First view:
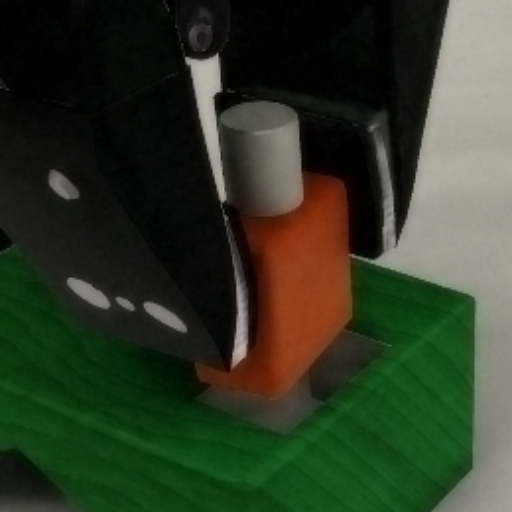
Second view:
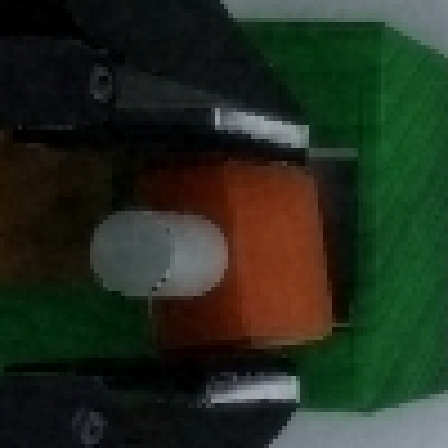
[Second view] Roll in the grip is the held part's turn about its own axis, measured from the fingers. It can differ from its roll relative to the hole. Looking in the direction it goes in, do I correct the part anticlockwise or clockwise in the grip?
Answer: clockwise
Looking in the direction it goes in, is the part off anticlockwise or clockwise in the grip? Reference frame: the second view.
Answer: anticlockwise
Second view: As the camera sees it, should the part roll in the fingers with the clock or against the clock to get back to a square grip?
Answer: with the clock
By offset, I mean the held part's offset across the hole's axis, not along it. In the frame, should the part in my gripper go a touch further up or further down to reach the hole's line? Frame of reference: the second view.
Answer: up
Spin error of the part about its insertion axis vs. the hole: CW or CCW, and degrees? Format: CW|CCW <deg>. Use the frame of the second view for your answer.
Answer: CCW 10
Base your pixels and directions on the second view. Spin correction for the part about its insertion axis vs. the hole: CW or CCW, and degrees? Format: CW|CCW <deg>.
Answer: CW 10
